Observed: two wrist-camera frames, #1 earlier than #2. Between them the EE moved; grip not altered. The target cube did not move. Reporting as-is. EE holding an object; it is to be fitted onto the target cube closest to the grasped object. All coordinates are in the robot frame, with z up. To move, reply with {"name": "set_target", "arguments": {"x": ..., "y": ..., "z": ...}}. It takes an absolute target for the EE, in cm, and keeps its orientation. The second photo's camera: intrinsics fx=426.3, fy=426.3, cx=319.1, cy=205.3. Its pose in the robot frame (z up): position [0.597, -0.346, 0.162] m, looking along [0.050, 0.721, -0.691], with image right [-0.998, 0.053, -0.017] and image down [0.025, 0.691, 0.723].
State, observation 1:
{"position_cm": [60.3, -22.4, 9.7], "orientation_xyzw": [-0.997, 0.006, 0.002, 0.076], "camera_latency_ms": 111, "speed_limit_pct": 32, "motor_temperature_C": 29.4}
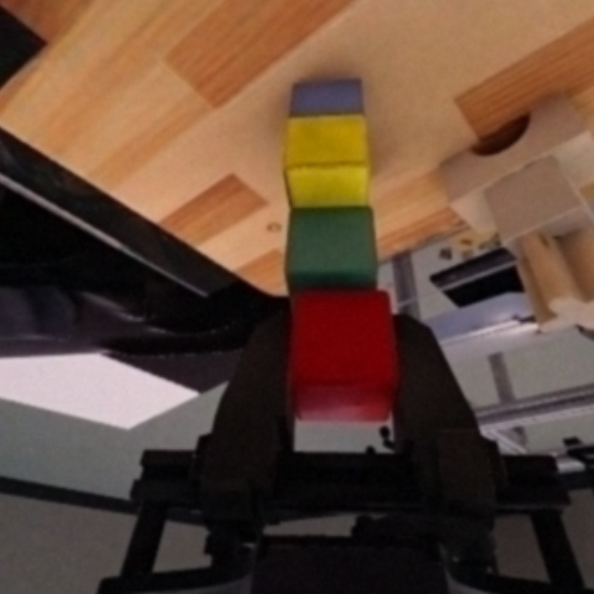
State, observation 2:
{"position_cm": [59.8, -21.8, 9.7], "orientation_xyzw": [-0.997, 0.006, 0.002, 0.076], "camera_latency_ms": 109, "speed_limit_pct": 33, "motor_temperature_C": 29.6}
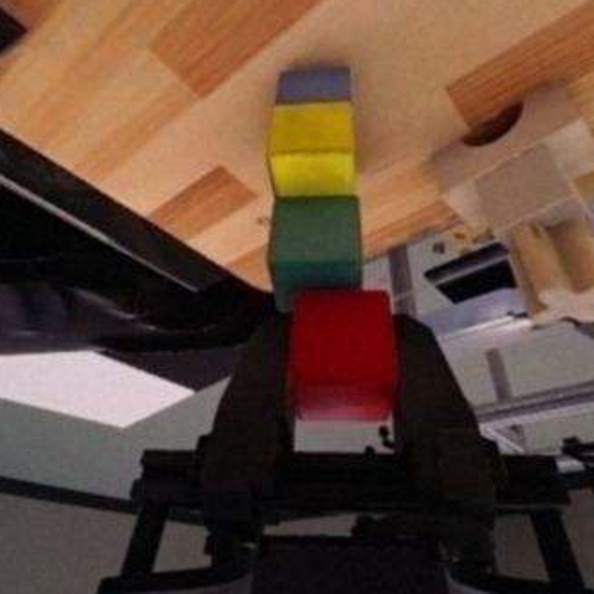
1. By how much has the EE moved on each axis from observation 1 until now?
[-0.5, 0.6, 0.0]

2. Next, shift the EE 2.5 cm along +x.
{"name": "set_target", "arguments": {"x": 62.3, "y": -21.8, "z": 9.7}}

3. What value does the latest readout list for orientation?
[-0.997, 0.006, 0.002, 0.076]
